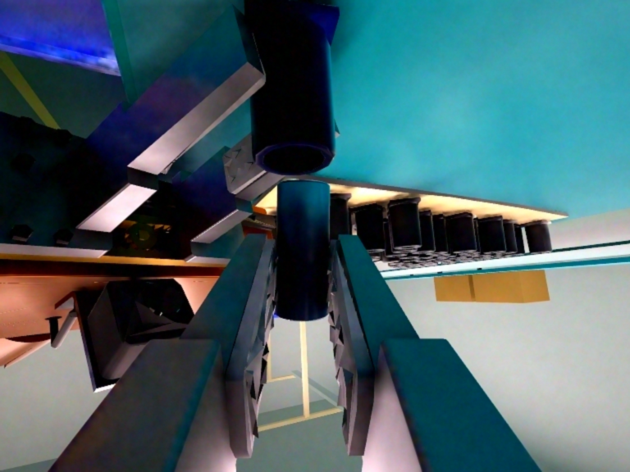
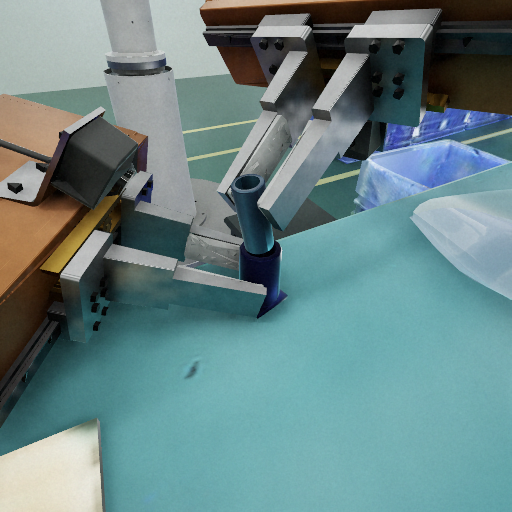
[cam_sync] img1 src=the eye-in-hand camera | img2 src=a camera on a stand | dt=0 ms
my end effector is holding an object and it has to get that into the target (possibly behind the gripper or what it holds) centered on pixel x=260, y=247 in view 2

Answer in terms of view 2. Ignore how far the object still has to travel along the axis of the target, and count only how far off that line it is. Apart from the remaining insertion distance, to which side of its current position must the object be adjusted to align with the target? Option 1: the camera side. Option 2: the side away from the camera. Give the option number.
2

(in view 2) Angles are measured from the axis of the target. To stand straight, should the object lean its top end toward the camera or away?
away

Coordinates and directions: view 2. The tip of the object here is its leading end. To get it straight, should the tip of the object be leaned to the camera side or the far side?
Lean it 6° to the camera side.

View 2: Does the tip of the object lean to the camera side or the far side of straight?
It leans to the far side, by 6°.

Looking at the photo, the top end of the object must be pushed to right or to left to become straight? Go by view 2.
right

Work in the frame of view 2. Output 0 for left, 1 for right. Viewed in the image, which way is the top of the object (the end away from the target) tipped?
0

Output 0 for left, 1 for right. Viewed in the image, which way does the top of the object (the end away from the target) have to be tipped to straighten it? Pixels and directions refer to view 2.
1
